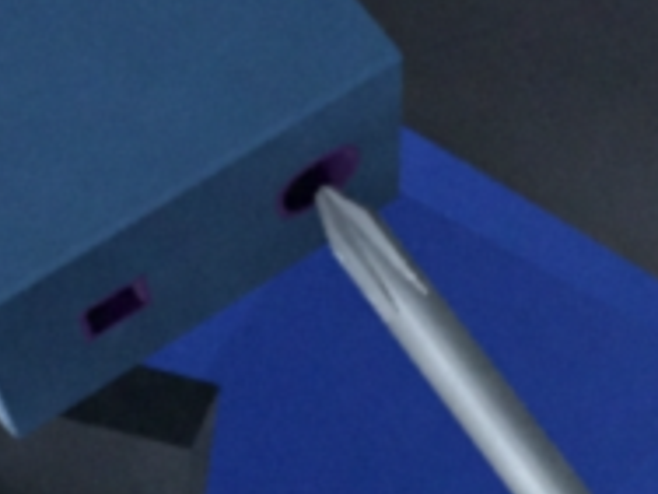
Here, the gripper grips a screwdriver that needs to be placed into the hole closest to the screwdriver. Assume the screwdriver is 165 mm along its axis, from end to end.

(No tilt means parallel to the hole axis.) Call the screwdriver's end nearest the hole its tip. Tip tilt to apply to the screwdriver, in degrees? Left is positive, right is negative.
+2°

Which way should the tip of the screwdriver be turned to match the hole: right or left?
Left
